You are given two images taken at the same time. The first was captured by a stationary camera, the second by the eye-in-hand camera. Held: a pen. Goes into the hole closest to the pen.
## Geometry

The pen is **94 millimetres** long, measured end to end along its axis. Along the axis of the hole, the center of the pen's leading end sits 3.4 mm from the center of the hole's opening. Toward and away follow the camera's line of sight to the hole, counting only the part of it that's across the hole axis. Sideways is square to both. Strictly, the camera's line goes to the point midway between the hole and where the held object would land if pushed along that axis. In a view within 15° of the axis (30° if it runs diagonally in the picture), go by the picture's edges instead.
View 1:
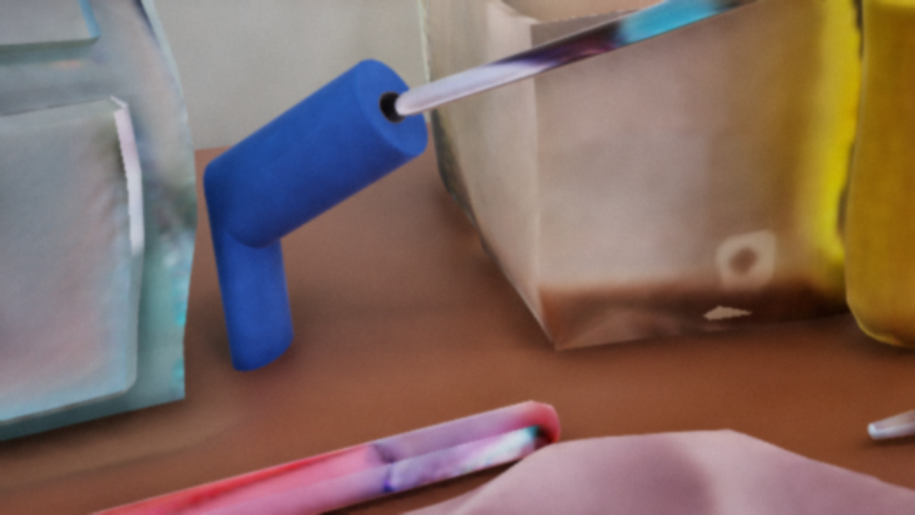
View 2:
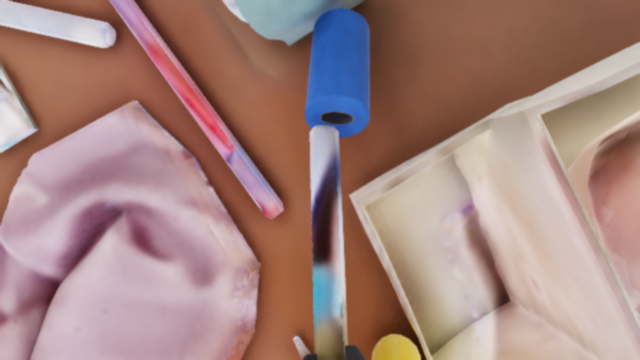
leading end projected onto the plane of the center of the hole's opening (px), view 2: (324,118)
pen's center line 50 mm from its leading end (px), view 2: (328,292)
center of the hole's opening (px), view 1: (393,106)
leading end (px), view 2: (323,127)
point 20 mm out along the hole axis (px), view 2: (334,171)
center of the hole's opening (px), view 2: (337,118)
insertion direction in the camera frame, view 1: [-0.78, 0.42, 0.46]
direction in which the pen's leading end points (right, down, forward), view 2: [-0.02, -0.94, 0.33]

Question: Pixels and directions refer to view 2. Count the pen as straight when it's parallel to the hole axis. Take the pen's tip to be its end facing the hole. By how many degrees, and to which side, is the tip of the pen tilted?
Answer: 5° to the left

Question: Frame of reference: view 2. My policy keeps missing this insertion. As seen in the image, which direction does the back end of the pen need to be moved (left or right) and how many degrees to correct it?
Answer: Left, 5 degrees
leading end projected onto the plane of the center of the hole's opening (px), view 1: (386,115)

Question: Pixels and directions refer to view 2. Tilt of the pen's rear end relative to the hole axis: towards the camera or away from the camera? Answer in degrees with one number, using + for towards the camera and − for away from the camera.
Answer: -12
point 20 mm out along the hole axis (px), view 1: (478,53)

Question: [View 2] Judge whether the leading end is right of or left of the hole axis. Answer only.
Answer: left

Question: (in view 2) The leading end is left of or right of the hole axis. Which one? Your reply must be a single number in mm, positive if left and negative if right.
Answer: +4.0
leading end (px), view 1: (401,106)
